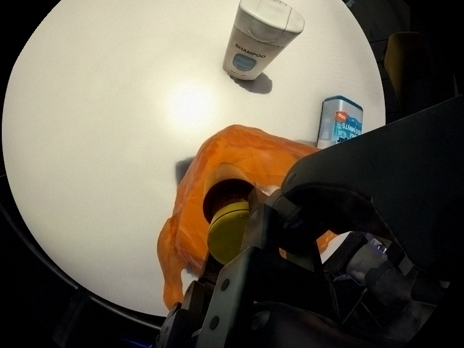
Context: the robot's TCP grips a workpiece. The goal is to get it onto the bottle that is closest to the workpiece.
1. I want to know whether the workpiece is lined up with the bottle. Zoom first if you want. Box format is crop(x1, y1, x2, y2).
crop(190, 180, 300, 290)
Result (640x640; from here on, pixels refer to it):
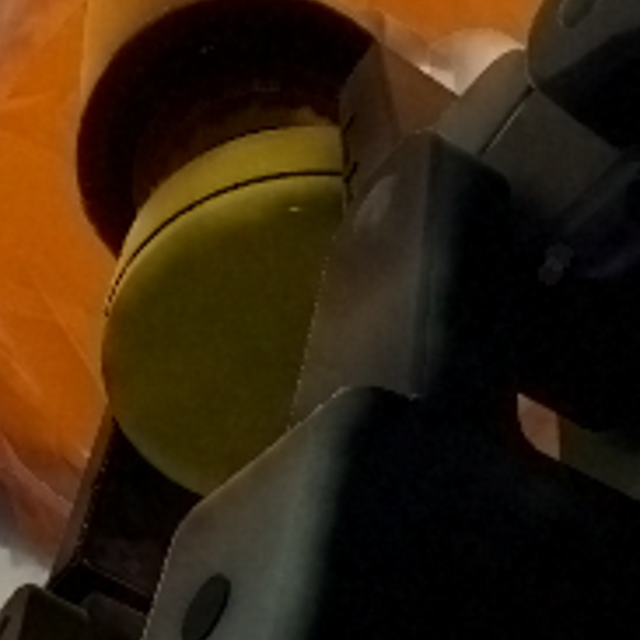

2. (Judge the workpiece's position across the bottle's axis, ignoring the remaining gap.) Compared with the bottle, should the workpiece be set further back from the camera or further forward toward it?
Further back

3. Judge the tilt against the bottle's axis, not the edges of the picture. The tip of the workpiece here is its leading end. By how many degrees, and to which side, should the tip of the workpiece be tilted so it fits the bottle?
8° to the left
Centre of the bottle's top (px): (281, 249)
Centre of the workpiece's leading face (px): (303, 295)
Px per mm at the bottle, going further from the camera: 7.0
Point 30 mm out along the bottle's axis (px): (337, 405)
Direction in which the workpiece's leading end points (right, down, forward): [0.00, -0.25, 0.97]
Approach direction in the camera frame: [-0.14, -0.23, 0.96]
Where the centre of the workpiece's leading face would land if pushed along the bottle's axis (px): (281, 234)
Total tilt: 8°
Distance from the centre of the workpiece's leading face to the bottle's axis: 2.1 mm
